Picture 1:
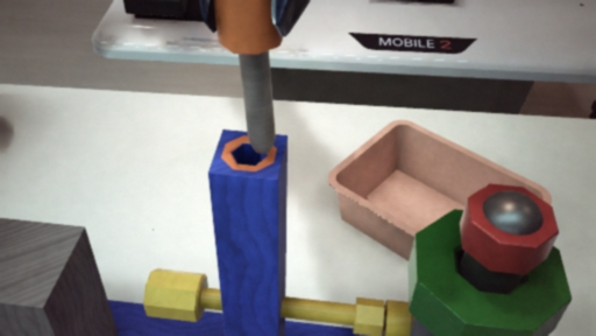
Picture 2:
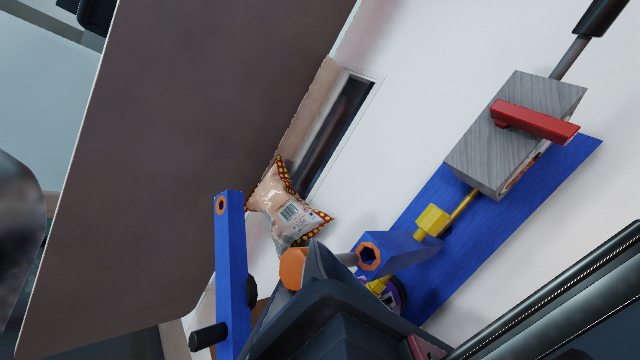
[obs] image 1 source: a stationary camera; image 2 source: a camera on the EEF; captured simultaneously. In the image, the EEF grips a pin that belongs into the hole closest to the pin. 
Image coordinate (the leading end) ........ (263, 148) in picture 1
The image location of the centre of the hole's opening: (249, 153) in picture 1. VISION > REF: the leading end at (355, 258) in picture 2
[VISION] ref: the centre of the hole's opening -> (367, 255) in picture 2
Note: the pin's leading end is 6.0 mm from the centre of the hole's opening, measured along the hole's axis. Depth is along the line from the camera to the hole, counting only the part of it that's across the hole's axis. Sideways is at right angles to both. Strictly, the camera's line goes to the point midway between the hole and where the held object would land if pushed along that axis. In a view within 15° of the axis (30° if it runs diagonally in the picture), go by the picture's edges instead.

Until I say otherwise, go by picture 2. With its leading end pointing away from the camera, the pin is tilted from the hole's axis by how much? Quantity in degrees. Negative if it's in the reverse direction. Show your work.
Leading end at (355, 258)
50 mm back along its center line: (316, 265)
If it were straight, that would be at (311, 267)
The difference has a component of 4.6 px nearer to the camera
At about 1.34 px/mm, that's 4.6 / 1.34 = 3.4 mm
Its back end leans asin(3.4 / 50) = 4° that way, so its leading end points further from the camera
Answer: 4

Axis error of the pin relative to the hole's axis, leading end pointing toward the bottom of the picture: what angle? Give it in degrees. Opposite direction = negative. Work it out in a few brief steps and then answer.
Leading end at (355, 258)
50 mm back along its center line: (316, 265)
If it were straight, that would be at (311, 267)
The difference has a component of 1.4 px toward the top of the picture
At about 1.87 px/mm, that's 1.4 / 1.87 = 0.7 mm
Its back end leans asin(0.7 / 50) = 1° that way, so its leading end points toward the bottom of the picture
Answer: 1

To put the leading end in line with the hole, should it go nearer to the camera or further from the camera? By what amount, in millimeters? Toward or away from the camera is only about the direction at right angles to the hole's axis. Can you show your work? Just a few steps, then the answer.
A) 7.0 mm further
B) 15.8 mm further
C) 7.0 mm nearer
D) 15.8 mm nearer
Picture 2: leading end at (355, 258), hole at (367, 255)
Picture 1: leading end at (263, 148), hole at (249, 153)
Let g be the gap along the axis, d the offset away from picture 2's camera, and s the offset downward in picture 2
s ≈ 0.4 mm
In picture 2 it looks 9.0 mm out along the axis: 0.47 g + 0.88 d = 9.0
In picture 1 it looks 1.4 mm out along the axis: 0.76 g - 0.47 d + 0.45 s = 1.4
Solving: g = 6.0 mm, d = 7.0 mm
Answer: C
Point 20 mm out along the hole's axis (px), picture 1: (247, 110)
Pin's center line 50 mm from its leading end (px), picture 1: (250, 23)
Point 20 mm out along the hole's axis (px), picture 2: (353, 258)
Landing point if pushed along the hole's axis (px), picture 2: (359, 258)
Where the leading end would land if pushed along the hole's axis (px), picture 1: (263, 160)

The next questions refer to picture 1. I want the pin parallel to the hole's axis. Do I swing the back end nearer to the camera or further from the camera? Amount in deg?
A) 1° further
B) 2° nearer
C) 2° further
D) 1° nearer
B

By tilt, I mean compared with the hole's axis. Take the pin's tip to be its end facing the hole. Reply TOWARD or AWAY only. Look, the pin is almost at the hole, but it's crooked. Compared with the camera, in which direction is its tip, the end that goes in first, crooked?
TOWARD
